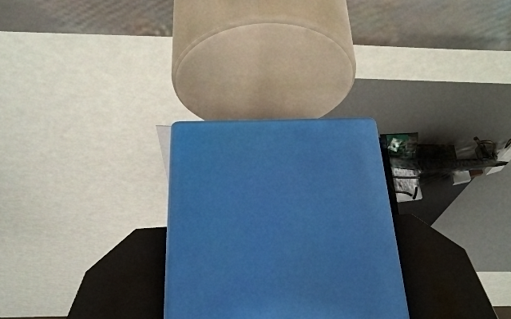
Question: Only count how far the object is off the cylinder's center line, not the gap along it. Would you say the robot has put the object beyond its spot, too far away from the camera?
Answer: Yes
